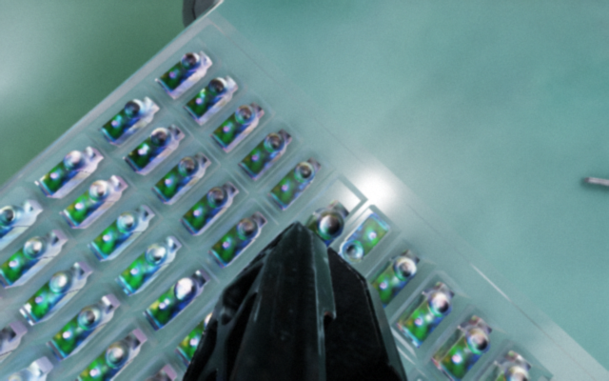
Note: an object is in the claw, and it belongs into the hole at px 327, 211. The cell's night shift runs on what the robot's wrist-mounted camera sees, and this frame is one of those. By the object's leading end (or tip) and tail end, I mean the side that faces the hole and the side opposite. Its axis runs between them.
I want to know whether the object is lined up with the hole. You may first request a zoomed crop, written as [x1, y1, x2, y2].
[210, 130, 450, 370]
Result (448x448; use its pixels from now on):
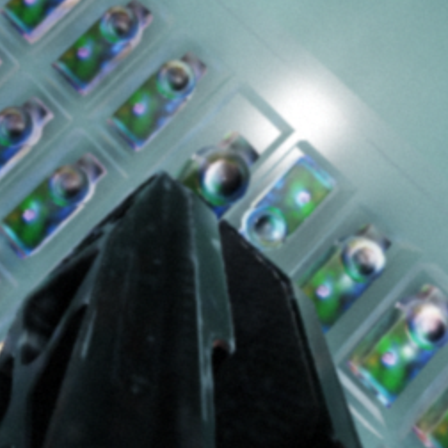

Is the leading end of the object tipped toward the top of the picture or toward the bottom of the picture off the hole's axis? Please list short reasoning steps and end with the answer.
Leading end at (192, 191)
10 mm back along its center line: (206, 203)
If it were straight, that would be at (193, 192)
The difference has a component of 11.6 px toward the bottom of the picture
At about 4.95 px/mm, that's 11.6 / 4.95 = 2.3 mm
Its tail end leans asin(2.3 / 10) = 13° that way, so its leading end points toward the top of the picture
Final answer: Up

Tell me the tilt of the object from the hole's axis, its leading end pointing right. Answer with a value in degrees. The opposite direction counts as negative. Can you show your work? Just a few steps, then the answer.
Leading end at (192, 191)
10 mm back along its center line: (206, 203)
If it were straight, that would be at (193, 192)
The difference has a component of 13.2 px right
At about 4.87 px/mm, that's 13.2 / 4.87 = 2.7 mm
Its tail end leans asin(2.7 / 10) = 16° that way, so its leading end points left
Final answer: -16

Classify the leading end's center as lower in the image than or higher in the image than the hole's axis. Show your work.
Leading end at (192, 191), hole at (219, 153)
Gap along the axis ≈ 24.5 mm
Pushed straight in, it lands at (189, 190)
Its miss has a component of 36.5 px toward the bottom of the picture
Scale that way ≈ 3.55 px/mm
Offset = 36.5 / 3.55 = 10.3 mm
Final answer: Lower
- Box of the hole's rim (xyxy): [142, 78, 296, 233]
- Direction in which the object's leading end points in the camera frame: [-0.26, -0.08, 0.96]
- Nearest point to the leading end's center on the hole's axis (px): (228, 146)
